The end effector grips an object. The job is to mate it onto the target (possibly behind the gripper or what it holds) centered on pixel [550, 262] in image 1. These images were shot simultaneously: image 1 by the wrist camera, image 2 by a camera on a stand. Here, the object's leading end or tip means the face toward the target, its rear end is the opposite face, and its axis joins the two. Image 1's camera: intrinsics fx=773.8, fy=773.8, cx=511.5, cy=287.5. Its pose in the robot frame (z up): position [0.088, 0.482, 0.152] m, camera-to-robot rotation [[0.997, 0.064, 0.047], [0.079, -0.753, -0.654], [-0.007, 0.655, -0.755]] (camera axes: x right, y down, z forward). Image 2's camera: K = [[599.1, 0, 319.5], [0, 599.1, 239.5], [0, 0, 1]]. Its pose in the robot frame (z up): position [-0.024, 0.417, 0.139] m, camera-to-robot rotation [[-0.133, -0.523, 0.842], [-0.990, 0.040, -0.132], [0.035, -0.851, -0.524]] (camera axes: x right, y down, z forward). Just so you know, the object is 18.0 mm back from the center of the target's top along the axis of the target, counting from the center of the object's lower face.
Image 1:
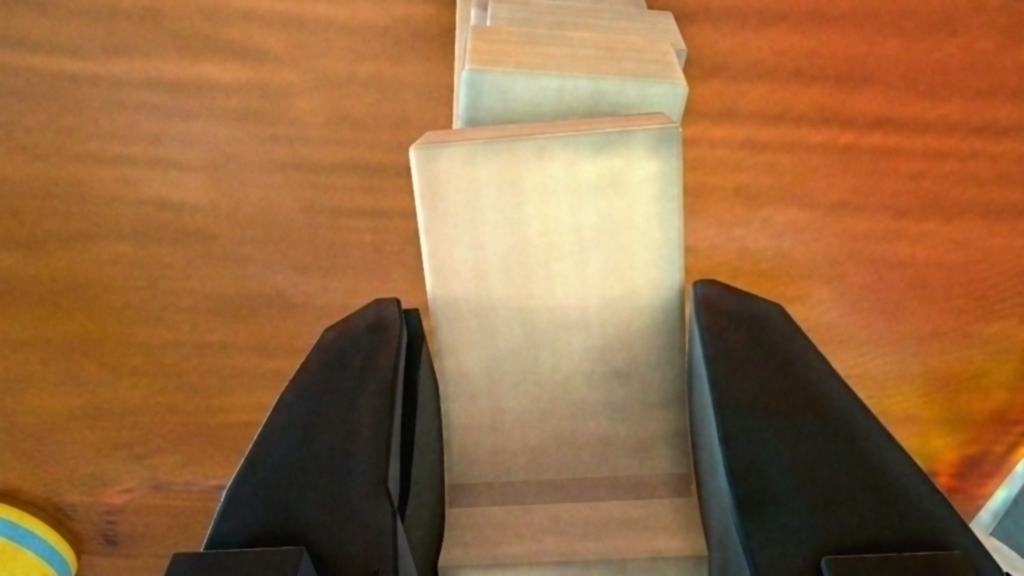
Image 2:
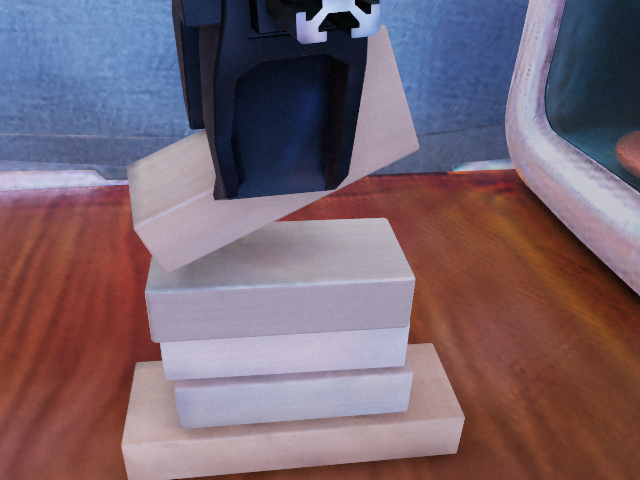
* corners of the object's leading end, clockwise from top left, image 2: (153, 209), (369, 103), (421, 149), (165, 276)
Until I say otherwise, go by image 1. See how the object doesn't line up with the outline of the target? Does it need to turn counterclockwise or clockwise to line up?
clockwise
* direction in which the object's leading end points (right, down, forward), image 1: [0.05, -0.32, 0.95]
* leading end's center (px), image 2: (277, 181)
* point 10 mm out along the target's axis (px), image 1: (552, 306)
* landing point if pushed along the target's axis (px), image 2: (277, 247)
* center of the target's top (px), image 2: (279, 249)
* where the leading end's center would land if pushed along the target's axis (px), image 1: (555, 260)
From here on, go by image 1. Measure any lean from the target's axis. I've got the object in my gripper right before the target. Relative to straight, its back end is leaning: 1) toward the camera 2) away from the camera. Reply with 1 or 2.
1
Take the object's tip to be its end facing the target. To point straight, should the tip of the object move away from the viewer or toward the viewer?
toward
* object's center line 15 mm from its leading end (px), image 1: (561, 393)
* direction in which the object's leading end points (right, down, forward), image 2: [0.33, 0.73, 0.59]
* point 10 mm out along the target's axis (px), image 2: (279, 213)
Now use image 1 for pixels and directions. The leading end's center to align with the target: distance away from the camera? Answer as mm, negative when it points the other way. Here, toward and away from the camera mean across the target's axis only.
0.2
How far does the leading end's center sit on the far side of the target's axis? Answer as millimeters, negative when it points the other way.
-0.2
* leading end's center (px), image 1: (560, 344)
